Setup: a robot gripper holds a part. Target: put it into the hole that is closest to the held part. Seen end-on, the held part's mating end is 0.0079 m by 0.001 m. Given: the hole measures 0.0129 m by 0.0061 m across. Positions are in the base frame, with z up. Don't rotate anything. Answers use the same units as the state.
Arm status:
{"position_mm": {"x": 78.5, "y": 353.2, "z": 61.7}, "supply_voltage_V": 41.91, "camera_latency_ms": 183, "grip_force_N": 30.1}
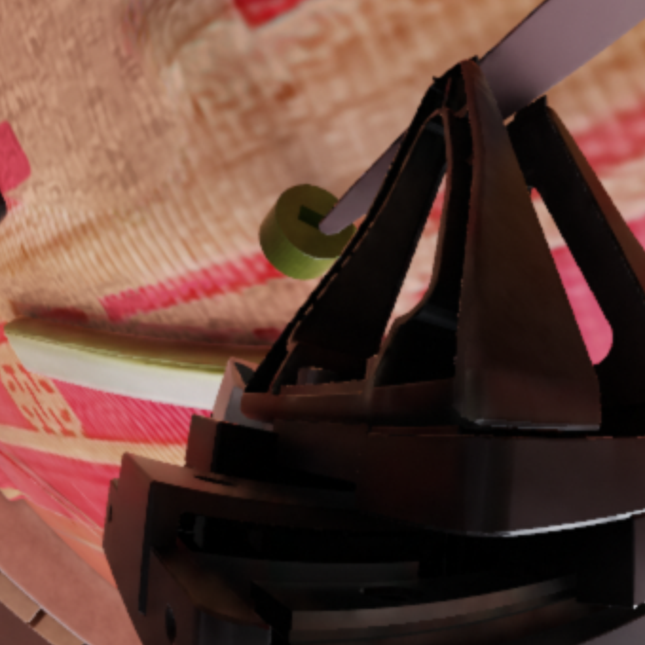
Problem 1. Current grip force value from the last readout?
30.1 N
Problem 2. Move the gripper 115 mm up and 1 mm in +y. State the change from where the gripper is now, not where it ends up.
{"x": 0.0, "y": 1.0, "z": 115.0}
